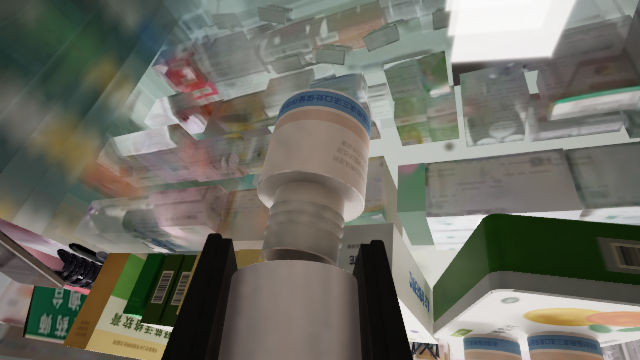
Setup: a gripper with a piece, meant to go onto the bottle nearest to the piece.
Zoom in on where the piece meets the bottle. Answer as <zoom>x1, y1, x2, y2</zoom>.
<zoom>150, 150, 360, 360</zoom>
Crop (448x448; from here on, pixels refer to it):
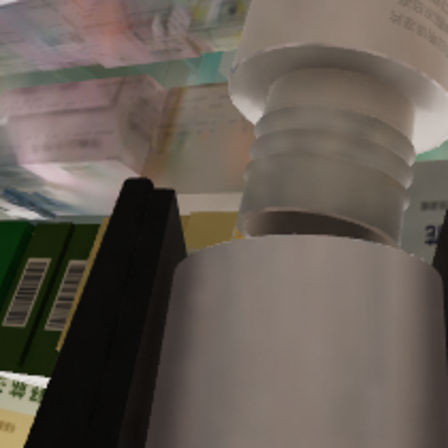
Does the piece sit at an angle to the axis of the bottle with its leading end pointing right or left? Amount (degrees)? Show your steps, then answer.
Leading end at (309, 284)
20 mm back along its center line: (301, 430)
If it were straight, that would be at (282, 429)
The difference has a component of 19.1 px right
At about 7.33 px/mm, that's 19.1 / 7.33 = 2.6 mm
Its rear end leans asin(2.6 / 20) = 7° that way, so its leading end points left
Final answer: left, 7°
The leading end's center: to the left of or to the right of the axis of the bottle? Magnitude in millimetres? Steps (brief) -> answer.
Leading end at (309, 284), bottle at (317, 239)
Gap along the axis ≈ 7.0 mm
Pushed straight on, it lands at (317, 239)
Its miss has a component of 0.5 px right
Scale that way ≈ 6.36 px/mm
Offset = 0.5 / 6.36 = 0.1 mm
Final answer: right, 0.1 mm
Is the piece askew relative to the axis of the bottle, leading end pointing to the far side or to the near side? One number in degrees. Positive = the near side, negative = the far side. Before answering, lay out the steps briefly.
If it were straight, the piece would be seen about 76° from end-on
It's seen about 72° from end-on
Its rear end leans 76 - 72 = 4° to the near side, so its leading end points to the far side
Final answer: -4
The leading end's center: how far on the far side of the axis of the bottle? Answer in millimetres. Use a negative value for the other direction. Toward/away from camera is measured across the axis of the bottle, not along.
0.1
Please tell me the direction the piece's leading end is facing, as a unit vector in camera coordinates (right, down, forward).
[0.01, -0.82, 0.58]
